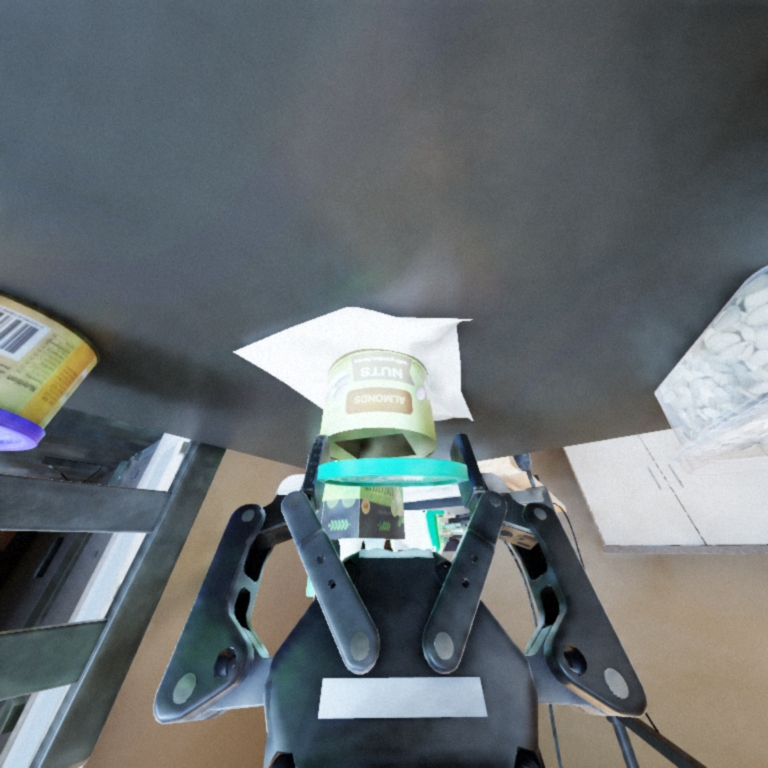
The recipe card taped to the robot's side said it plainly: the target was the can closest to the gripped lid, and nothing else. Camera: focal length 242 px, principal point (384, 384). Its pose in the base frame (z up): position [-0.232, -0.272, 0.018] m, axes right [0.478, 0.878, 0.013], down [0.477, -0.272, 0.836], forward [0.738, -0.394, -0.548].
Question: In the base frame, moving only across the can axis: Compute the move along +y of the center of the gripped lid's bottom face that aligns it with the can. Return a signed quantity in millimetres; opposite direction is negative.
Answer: -17.0

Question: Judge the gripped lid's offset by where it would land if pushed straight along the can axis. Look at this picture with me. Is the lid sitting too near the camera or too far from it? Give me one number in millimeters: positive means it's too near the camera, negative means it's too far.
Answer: +19.8 mm

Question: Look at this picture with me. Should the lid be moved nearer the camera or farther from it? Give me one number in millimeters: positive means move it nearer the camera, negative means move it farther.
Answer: -19.8 mm

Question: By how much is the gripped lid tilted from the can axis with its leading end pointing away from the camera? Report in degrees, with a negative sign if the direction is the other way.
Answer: -7

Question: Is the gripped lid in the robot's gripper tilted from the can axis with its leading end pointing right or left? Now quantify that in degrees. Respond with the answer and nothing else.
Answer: Right, 1 degree
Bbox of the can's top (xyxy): [318, 426, 436, 464]
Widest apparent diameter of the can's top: 118 px
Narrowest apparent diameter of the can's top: 39 px
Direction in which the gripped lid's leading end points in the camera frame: [0.00, -0.90, 0.44]
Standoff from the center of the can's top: 19.2 mm
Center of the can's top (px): (378, 449)
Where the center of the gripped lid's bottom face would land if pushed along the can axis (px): (390, 438)
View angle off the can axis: 72 degrees
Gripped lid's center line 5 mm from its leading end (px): (391, 478)

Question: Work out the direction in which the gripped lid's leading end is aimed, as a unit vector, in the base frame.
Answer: [-0.10, 0.07, -0.99]
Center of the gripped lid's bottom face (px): (391, 469)

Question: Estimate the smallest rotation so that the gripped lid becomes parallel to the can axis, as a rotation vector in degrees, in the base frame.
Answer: [-4, -6, 0]

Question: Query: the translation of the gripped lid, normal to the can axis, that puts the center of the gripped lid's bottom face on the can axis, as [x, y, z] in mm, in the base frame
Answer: [13.4, -17.0, 0.0]
